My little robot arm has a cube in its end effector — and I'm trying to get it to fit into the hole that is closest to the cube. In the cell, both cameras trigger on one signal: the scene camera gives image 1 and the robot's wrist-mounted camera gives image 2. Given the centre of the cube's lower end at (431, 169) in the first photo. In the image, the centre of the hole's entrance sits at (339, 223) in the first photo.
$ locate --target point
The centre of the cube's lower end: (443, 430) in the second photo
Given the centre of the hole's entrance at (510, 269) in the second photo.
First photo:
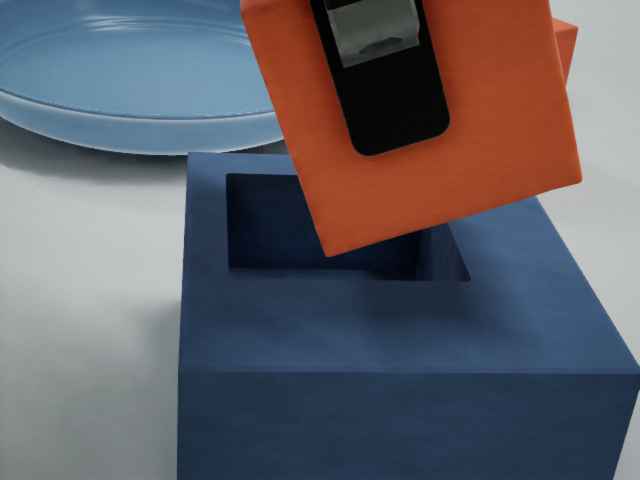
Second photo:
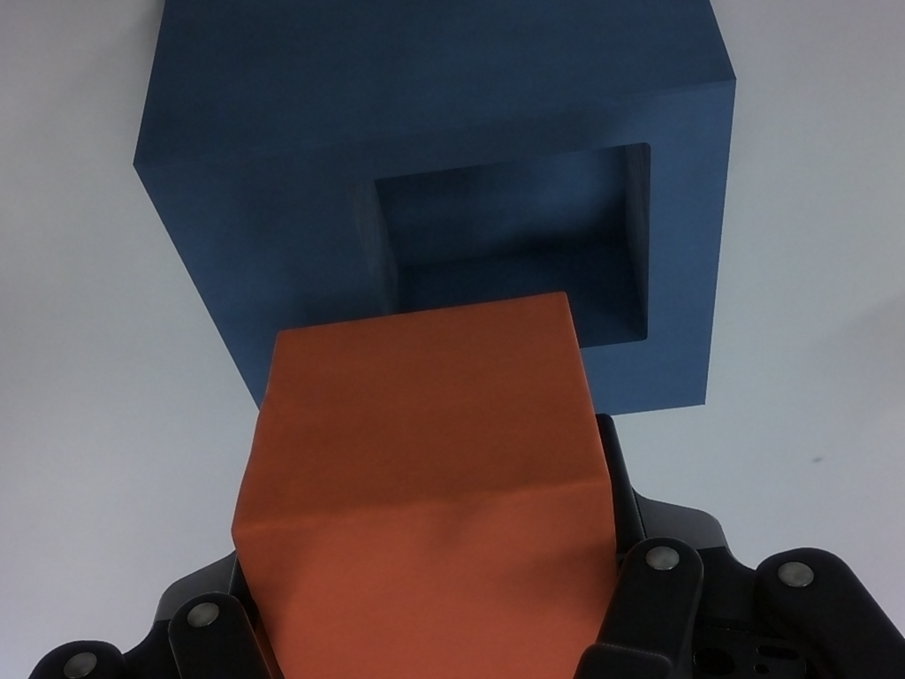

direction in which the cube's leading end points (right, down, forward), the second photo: [-0.03, -0.53, 0.85]
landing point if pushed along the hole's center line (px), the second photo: (437, 334)
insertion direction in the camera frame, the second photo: [-0.05, -0.79, 0.61]
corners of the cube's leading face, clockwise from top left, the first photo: (306, 156), (518, 94), (585, 184), (325, 259)
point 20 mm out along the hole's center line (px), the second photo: (518, 342)
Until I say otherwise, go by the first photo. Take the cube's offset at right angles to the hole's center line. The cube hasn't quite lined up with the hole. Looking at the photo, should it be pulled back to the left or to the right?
It should be pulled back to the left.
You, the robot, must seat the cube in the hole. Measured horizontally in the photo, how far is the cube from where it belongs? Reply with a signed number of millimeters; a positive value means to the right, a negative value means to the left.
+23 mm
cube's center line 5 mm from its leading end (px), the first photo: (426, 152)
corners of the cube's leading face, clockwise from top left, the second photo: (276, 329), (565, 288), (589, 518), (338, 551)
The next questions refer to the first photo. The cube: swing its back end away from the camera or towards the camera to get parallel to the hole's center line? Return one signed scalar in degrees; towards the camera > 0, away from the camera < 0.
-3
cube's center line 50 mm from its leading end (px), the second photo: (448, 599)
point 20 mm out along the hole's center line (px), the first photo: (345, 159)
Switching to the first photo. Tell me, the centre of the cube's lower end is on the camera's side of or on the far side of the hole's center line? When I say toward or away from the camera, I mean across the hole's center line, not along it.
camera's side
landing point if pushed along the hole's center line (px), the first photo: (417, 258)
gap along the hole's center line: 27 mm
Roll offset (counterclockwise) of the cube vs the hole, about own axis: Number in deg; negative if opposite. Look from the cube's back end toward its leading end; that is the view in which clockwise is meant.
0
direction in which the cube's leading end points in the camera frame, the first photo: [0.27, 0.83, 0.48]
